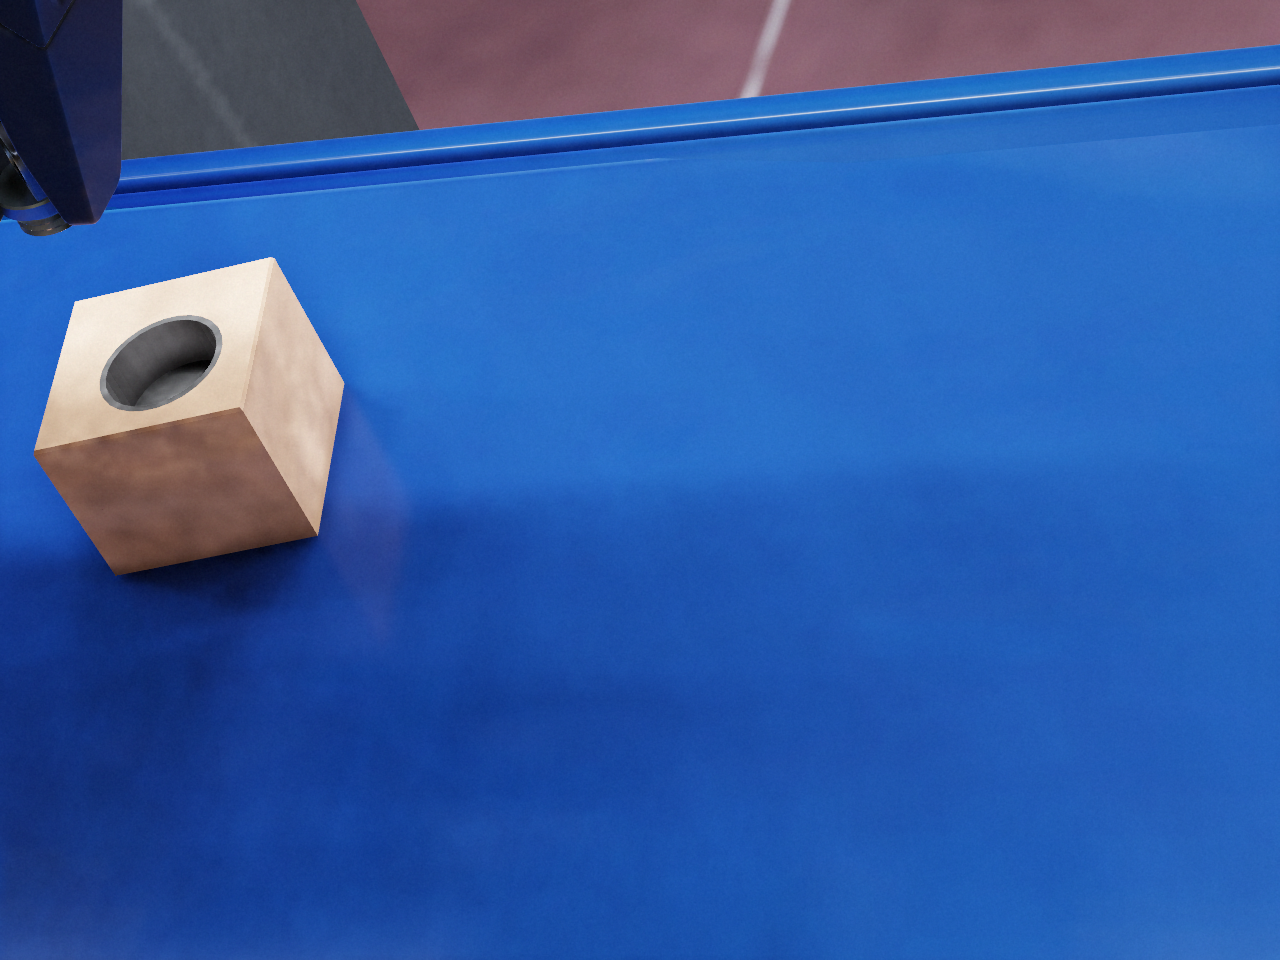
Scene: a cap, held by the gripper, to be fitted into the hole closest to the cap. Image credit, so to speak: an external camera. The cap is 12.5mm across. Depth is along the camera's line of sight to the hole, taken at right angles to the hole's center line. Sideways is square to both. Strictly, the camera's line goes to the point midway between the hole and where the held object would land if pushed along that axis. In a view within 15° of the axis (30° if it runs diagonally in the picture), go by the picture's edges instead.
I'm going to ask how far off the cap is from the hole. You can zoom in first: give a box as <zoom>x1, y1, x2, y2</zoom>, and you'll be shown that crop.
<zoom>0, 120, 420, 540</zoom>
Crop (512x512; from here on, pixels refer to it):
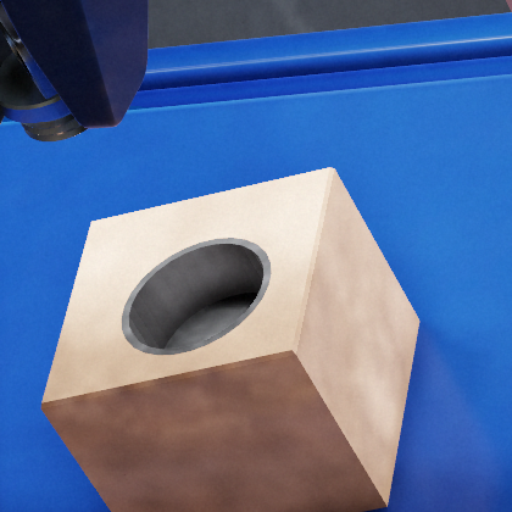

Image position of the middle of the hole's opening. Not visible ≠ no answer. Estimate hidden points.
(196, 295)

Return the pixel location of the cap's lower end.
(68, 111)

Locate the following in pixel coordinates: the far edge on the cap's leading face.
(54, 89)

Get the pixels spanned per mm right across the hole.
8.8

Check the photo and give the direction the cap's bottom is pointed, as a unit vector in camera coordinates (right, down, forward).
[0.26, 0.68, 0.69]

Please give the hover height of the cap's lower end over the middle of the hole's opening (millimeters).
30.6 mm

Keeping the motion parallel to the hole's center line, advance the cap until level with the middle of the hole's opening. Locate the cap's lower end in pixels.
(190, 307)

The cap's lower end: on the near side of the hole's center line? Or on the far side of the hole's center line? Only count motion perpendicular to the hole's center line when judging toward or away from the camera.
Near side

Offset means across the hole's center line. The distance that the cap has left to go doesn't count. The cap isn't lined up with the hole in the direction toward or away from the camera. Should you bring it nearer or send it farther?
Farther

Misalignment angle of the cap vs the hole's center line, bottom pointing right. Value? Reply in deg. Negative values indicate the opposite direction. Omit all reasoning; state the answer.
-3

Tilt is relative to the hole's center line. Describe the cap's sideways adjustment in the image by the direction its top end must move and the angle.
Left, 3°

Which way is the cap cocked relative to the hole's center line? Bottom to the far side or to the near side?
Far side

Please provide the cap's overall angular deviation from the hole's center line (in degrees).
3 degrees

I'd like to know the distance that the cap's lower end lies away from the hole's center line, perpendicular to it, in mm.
1.9 mm
